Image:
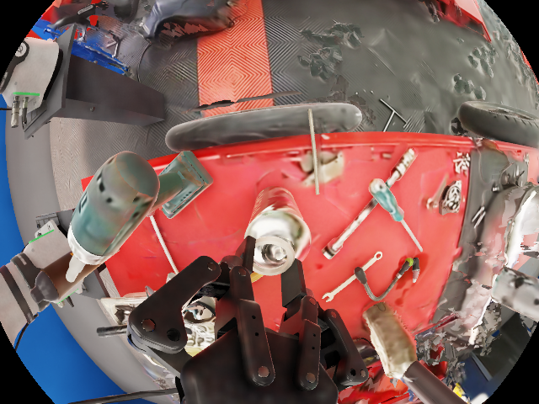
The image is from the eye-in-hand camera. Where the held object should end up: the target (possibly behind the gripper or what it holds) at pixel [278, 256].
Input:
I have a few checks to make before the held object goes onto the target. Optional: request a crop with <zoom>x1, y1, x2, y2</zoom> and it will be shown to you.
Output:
<zoom>220, 190, 320, 290</zoom>
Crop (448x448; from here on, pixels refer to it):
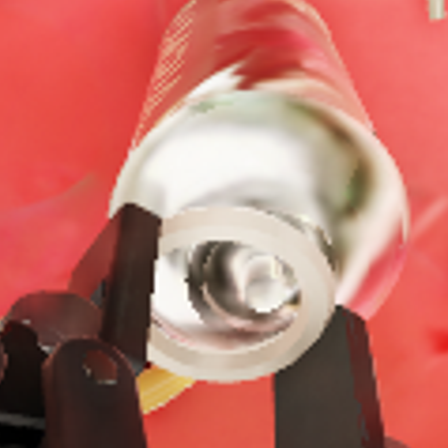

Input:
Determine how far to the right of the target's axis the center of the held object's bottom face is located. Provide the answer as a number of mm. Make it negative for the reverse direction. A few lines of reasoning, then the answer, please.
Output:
Leading end at [221, 289], target at [263, 294]
Gap along the axis ≈ 5.8 mm
Pushed straight on, it lands at [221, 274]
Its miss has a component of 41.7 px to the left
Scale that way ≈ 5.3 px/mm
Offset = 41.7 / 5.3 = 7.9 mm
So: -7.9

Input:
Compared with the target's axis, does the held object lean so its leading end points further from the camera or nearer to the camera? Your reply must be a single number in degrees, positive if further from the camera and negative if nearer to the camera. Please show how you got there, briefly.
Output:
If it were straight, the held object would be seen about 29° from end-on
It's seen about 42° from end-on
Its rear end leans 42 - 29 = 13° further from the camera, so its leading end points nearer to the camera
So: -13

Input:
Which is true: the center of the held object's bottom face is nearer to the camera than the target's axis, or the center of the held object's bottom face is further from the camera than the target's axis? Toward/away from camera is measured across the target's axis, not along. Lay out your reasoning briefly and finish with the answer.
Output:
Leading end at [221, 289], target at [263, 294]
Gap along the axis ≈ 5.8 mm
Pushed straight on, it lands at [221, 274]
Its miss has a component of 21.1 px nearer to the camera
Scale that way ≈ 4.6 px/mm
Offset = 21.1 / 4.6 = 4.6 mm
So: Nearer
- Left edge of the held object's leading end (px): [112, 289]
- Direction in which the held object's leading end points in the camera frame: [0.02, -0.45, 0.89]
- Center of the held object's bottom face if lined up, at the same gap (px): [265, 309]
